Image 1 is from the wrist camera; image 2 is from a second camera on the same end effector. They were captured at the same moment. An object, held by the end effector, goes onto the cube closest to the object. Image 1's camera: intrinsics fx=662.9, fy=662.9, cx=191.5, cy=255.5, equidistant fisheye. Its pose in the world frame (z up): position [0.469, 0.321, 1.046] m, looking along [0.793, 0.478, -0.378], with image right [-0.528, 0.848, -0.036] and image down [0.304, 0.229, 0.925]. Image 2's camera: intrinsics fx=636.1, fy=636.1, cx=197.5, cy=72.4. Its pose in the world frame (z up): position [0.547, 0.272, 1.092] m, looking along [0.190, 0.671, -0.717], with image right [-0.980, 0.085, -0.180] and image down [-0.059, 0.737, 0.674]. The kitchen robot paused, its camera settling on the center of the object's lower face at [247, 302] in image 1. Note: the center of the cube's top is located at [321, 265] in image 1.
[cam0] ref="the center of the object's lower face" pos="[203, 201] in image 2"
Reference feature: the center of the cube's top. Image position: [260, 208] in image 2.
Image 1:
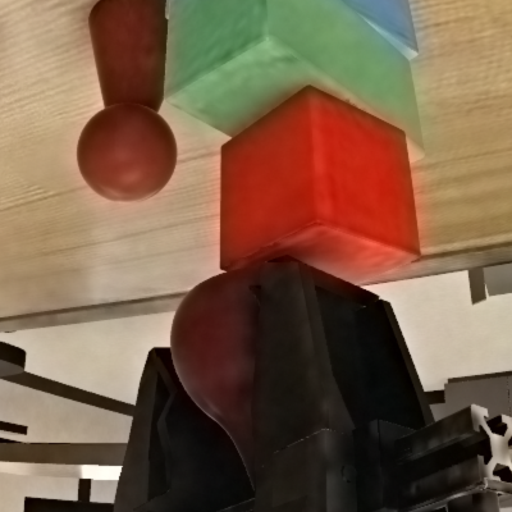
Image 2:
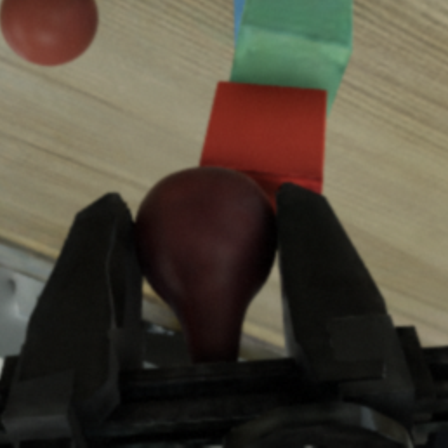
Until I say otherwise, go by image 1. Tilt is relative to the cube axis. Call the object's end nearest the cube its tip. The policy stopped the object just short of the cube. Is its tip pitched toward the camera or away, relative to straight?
Its tip is pitched away from the camera.

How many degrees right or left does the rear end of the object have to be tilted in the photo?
9.9° left.

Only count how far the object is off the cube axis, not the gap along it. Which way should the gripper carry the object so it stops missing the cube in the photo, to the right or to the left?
It should carry it to the right.

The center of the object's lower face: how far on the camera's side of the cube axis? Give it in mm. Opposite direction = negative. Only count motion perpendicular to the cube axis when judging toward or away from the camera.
-4.3

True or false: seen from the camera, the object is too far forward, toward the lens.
False
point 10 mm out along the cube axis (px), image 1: [323, 313]
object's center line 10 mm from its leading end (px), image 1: [255, 346]
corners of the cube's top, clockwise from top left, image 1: [217, 270], [314, 220], [426, 259], [326, 298]
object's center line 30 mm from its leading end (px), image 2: [212, 324]
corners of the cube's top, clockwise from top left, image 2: [197, 165], [324, 176], [318, 247], [207, 235]
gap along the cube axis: 6.1 mm
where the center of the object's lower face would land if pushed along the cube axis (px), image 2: [207, 181]
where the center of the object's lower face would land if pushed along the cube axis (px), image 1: [247, 274]

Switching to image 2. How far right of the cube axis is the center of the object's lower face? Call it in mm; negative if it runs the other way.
-14.0

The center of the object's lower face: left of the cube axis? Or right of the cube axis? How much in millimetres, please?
left, 14.0 mm
